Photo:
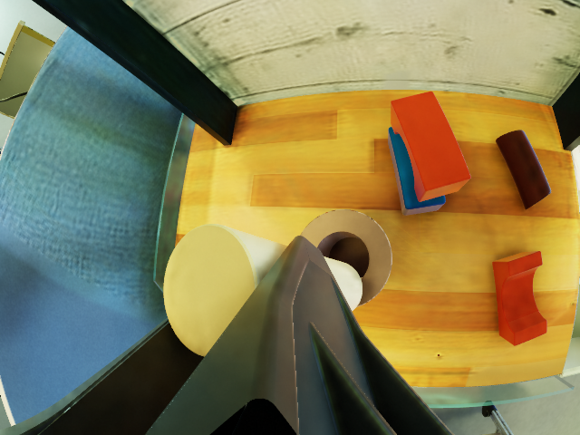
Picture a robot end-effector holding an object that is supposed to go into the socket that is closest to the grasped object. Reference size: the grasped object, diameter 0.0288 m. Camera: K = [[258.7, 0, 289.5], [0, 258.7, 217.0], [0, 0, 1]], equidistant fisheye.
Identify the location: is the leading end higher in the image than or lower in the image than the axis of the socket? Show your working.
Leading end at [335, 289], socket at [341, 259]
Gap along the axis ≈ 5.3 mm
Pushed straight in, it lands at [336, 288]
Its miss has a component of 28.8 px down in the image
Scale that way ≈ 1.89 px/mm
Offset = 28.8 / 1.89 = 15.2 mm
So: Lower
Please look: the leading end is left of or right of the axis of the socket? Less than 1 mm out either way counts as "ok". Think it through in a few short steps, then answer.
Leading end at [335, 289], socket at [341, 259]
Gap along the axis ≈ 5.3 mm
Pushed straight in, it lands at [336, 288]
Its miss has a component of 4.4 px left
Scale that way ≈ 1.87 px/mm
Offset = 4.4 / 1.87 = 2.4 mm
So: Left
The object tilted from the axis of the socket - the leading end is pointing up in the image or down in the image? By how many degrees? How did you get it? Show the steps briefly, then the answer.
Leading end at [335, 289]
50 mm back along its center line: [288, 291]
If it were straight, that would be at [307, 307]
The difference has a component of 14.6 px up in the image
At about 2.98 px/mm, that's 14.6 / 2.98 = 4.9 mm
Its rear end leans asin(4.9 / 50) = 6° that way, so its leading end points down in the image
So: Down, 6°
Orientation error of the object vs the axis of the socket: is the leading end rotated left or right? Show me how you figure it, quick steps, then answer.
Leading end at [335, 289]
50 mm back along its center line: [288, 291]
If it were straight, that would be at [307, 307]
The difference has a component of 19.1 px left
At about 2.91 px/mm, that's 19.1 / 2.91 = 6.6 mm
Its rear end leans asin(6.6 / 50) = 8° that way, so its leading end points right
So: Right
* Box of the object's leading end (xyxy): [309, 261, 362, 317]
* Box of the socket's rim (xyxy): [314, 231, 369, 287]
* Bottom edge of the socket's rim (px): [341, 287]
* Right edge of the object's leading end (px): [363, 289]
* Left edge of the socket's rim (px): [314, 259]
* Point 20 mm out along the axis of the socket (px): [334, 259]
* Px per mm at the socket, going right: 1.9
